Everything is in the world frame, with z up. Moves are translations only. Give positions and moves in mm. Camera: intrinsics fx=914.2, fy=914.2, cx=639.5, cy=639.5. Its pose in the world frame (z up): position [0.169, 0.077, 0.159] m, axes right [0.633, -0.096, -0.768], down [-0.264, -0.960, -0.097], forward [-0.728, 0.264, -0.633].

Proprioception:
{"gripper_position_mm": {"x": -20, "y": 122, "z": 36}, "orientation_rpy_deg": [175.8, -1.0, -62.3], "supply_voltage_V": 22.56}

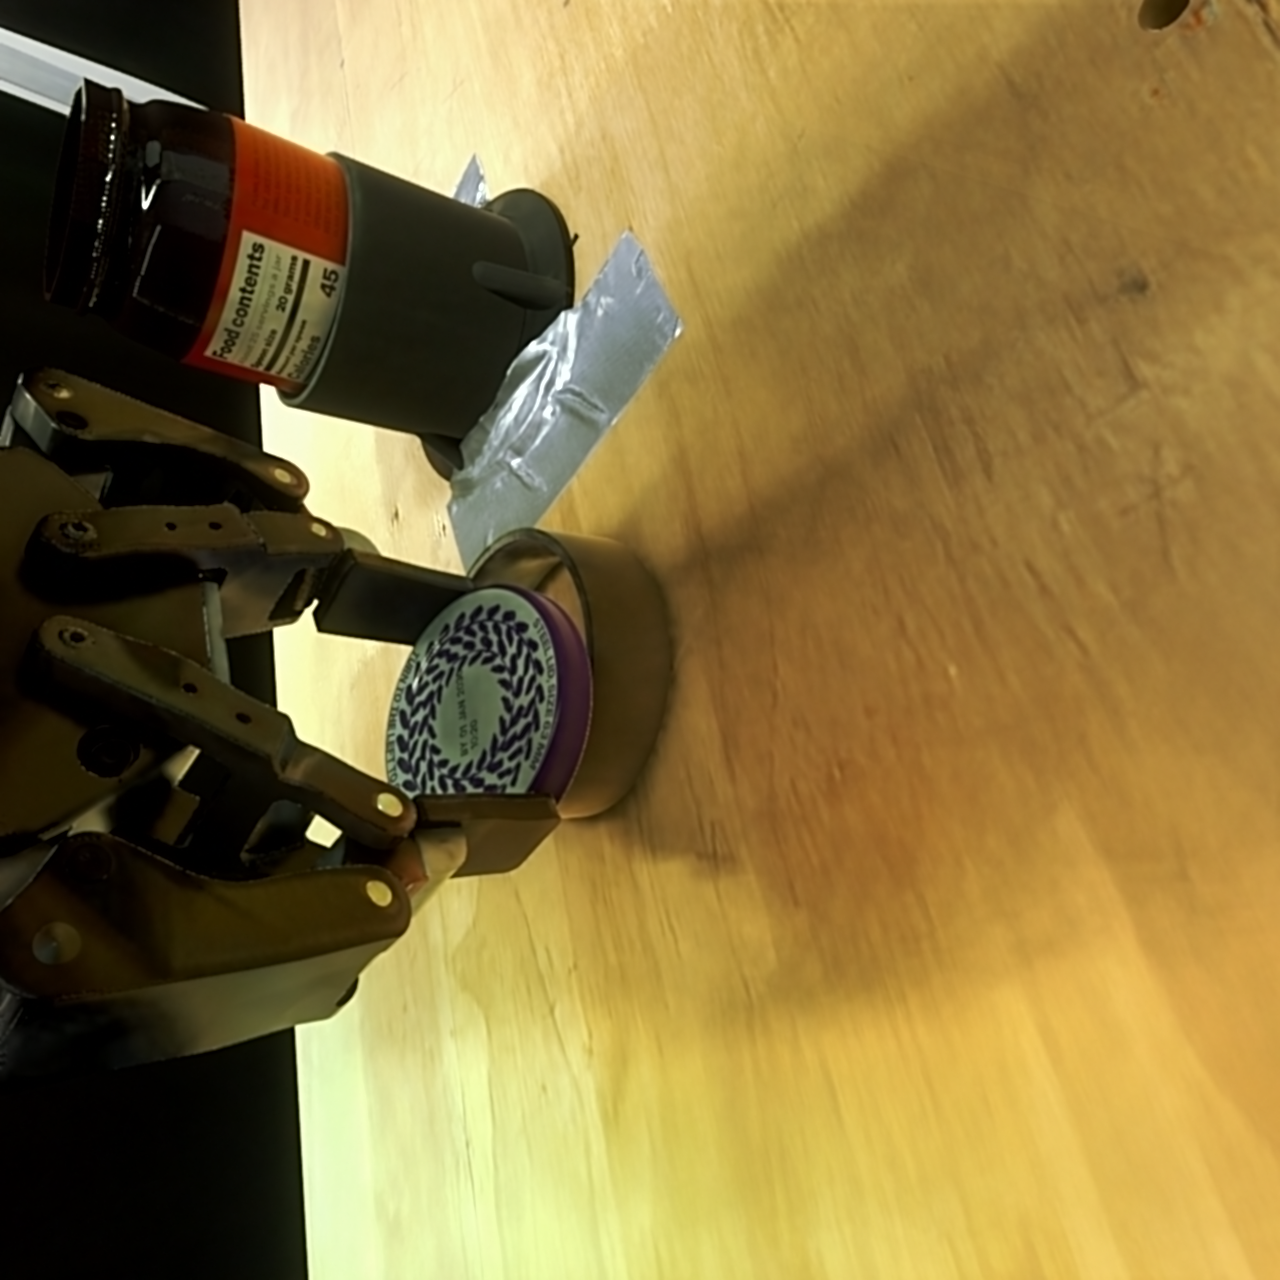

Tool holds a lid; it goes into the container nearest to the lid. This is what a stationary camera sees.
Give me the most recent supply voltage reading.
22.56 V

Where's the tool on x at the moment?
-20

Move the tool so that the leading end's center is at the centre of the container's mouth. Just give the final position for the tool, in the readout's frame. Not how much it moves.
{"x": -42, "y": 140, "z": 18}

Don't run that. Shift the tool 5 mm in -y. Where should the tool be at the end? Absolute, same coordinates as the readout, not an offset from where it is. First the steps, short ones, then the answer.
Now at {"x": -20, "y": 122, "z": 36}
Move by {"x": 0, "y": -5, "z": 0}
x: -20 + 0 = -20
y: 122 - 5 = 117
z: 36 + 0 = 36
Answer: {"x": -20, "y": 117, "z": 36}
